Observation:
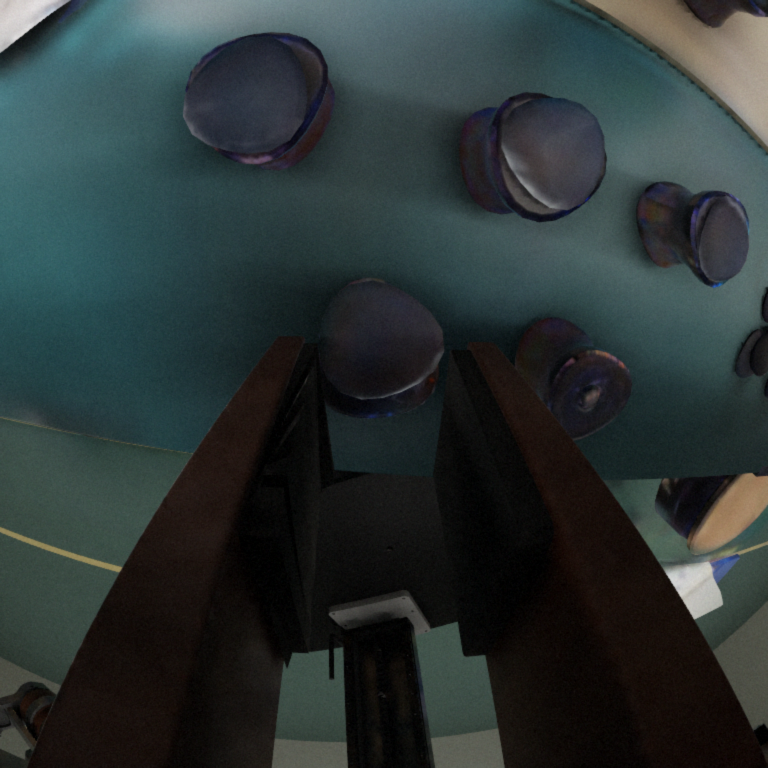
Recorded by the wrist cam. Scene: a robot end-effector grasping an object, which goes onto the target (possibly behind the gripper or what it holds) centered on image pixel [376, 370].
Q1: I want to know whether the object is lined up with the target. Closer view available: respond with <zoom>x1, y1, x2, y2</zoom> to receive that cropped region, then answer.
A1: <zoom>190, 90, 560, 460</zoom>
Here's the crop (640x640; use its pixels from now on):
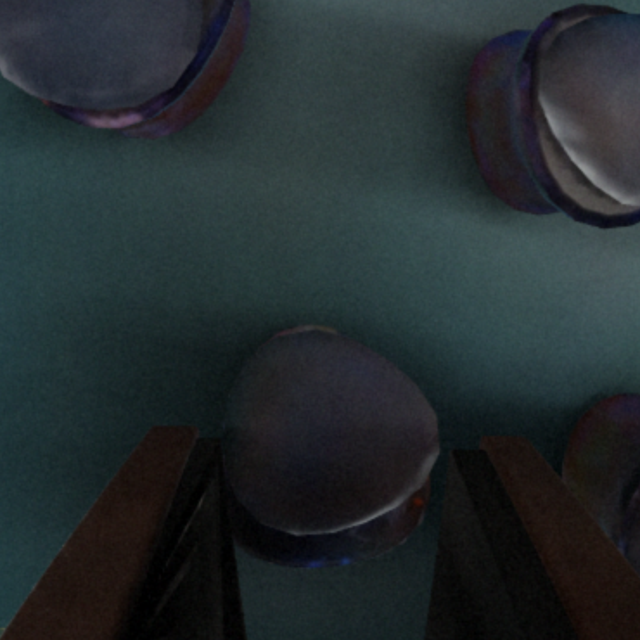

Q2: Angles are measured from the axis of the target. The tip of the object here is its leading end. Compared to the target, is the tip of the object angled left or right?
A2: Right.

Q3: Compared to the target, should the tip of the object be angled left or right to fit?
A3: Left.

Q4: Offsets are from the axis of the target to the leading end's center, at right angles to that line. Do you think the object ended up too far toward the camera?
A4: Yes

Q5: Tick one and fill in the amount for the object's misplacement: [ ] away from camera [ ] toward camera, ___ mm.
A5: Toward camera, 8 mm
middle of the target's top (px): x=322, y=485
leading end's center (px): x=325, y=436
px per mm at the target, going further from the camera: 8.5
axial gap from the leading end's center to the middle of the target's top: 6 mm
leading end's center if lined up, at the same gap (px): x=326, y=510
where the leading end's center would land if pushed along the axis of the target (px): x=321, y=415
